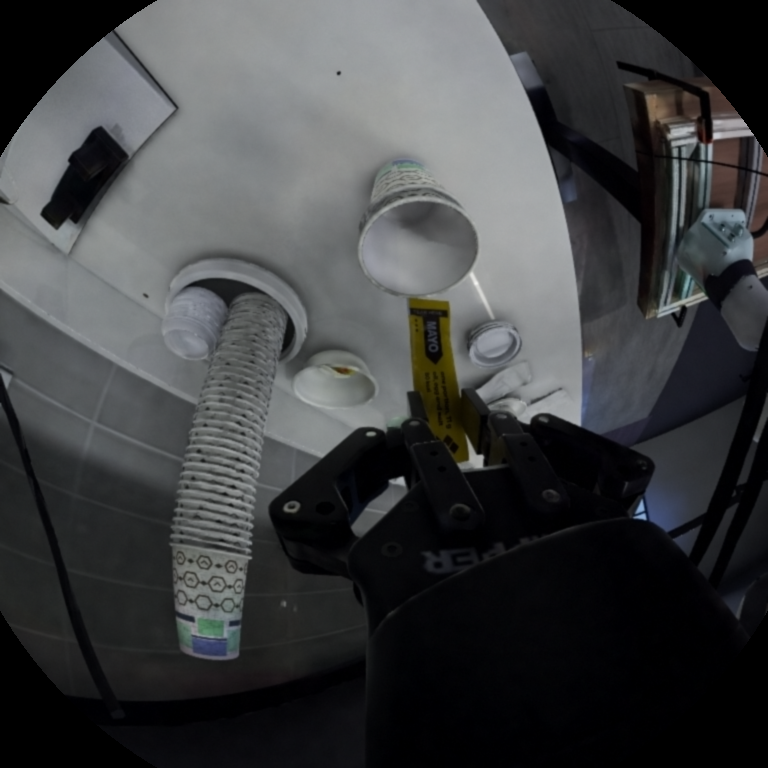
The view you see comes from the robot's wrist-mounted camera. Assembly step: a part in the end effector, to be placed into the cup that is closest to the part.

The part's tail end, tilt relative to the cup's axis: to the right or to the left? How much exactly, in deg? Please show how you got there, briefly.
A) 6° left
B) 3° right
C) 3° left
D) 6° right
Leading end at [427, 299]
50 mm back along its center line: [435, 364]
If it were straight, that would be at [438, 357]
The difference has a component of 3.7 px to the left
At about 1.68 px/mm, that's 3.7 / 1.68 = 2.2 mm
Its tail end leans asin(2.2 / 50) = 3° that way, so its leading end points to the right
Answer: C
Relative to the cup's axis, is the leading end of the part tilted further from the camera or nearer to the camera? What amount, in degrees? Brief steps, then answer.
If it were straight, the part would be seen about 44° from end-on
It's seen about 52° from end-on
Its tail end leans 52 - 44 = 8° further from the camera, so its leading end points nearer to the camera
Answer: Nearer, 8°
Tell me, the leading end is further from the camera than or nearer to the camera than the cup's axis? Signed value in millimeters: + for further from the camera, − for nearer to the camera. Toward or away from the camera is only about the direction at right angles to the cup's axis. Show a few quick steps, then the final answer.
Leading end at [427, 299], cup at [420, 253]
Gap along the axis ≈ 31.7 mm
Pushed straight in, it lands at [422, 271]
Its miss has a component of 17.9 px further from the camera
Scale that way ≈ 1.07 px/mm
Offset = 17.9 / 1.07 = 16.7 mm
Answer: +16.7
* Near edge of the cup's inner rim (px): [408, 202]
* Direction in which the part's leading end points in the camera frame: [-0.03, -0.92, 0.39]
